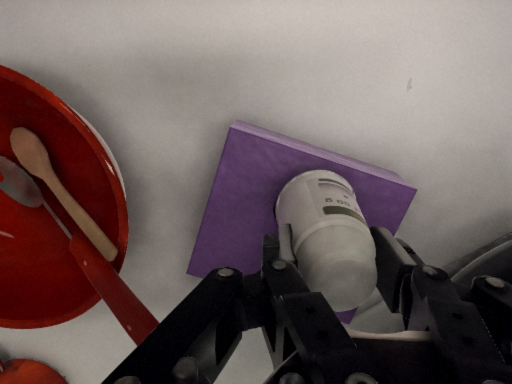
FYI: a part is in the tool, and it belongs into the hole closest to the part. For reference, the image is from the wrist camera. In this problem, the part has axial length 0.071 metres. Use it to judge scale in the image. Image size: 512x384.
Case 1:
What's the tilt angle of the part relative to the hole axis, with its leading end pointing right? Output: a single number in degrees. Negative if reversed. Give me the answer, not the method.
-0.9

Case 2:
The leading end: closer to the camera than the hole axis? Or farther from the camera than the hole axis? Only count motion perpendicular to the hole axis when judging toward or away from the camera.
closer

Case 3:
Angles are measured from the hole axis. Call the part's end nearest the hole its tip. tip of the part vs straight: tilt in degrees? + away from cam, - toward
-4.0°

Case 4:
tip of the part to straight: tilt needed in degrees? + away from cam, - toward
+4.0°
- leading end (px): (315, 208)
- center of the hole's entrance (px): (311, 216)
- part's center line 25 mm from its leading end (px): (322, 228)
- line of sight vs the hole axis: 22.9°
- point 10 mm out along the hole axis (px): (313, 223)
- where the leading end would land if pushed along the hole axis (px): (314, 205)
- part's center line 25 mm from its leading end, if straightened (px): (320, 226)
